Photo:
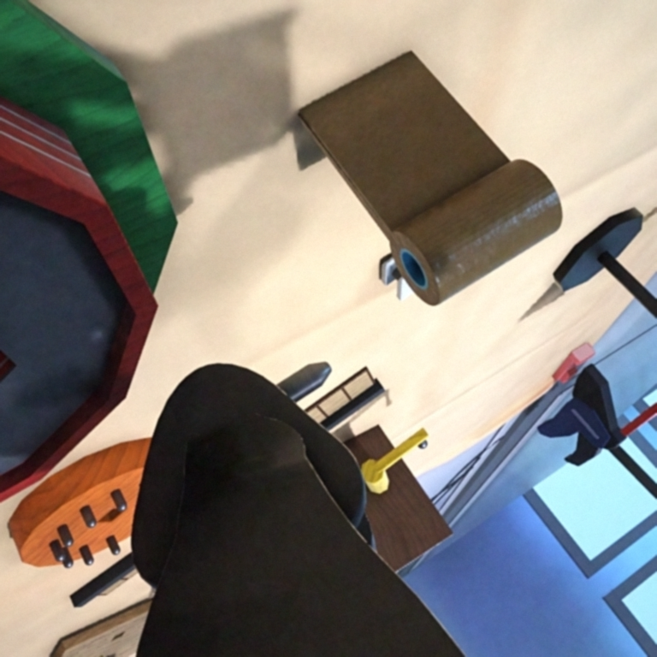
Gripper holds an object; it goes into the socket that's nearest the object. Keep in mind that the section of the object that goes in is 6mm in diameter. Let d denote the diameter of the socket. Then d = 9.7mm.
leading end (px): (329, 365)
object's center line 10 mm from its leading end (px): (292, 389)
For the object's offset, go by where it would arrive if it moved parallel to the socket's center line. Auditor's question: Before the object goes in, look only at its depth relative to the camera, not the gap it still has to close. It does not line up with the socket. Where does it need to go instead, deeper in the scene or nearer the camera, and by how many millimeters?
Deeper in the scene, 6 mm
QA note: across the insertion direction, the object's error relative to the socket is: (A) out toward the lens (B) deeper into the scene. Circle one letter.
A
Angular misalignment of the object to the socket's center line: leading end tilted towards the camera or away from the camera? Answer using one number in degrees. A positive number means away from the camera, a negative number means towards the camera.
+1
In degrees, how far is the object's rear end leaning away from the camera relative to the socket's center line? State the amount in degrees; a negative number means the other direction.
-1
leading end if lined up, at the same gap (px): (305, 334)
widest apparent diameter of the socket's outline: 39 px
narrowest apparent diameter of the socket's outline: 13 px
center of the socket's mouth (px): (413, 269)
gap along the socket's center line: 32 mm
